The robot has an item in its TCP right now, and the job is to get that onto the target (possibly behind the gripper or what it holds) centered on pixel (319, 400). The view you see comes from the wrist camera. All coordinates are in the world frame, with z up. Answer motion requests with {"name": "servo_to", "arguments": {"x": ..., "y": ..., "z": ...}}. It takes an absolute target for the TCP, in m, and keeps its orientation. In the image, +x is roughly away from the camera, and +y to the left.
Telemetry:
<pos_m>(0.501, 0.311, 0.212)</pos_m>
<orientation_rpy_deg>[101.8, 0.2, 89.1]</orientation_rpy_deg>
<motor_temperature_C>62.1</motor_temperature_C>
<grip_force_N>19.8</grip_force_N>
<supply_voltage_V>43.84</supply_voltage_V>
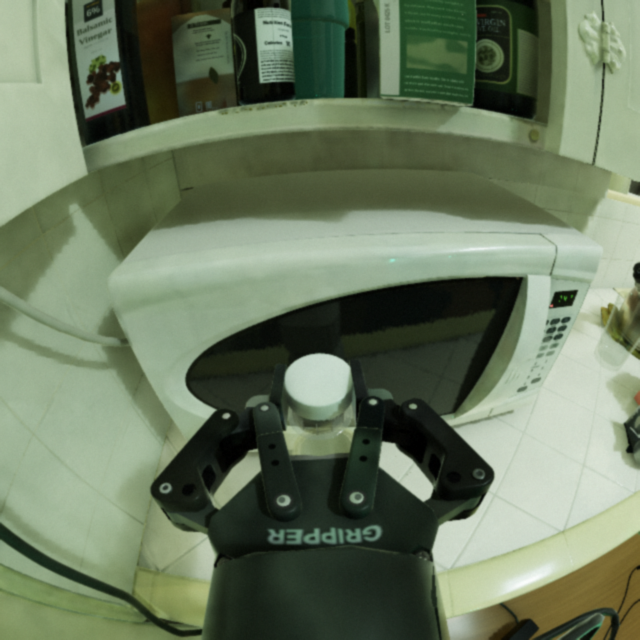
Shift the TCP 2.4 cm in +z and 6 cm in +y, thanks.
{"name": "servo_to", "arguments": {"x": 0.501, "y": 0.371, "z": 0.236}}
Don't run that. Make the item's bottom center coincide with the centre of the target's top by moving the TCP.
{"name": "servo_to", "arguments": {"x": 0.496, "y": 0.312, "z": 0.210}}
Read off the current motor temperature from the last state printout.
62.1 C
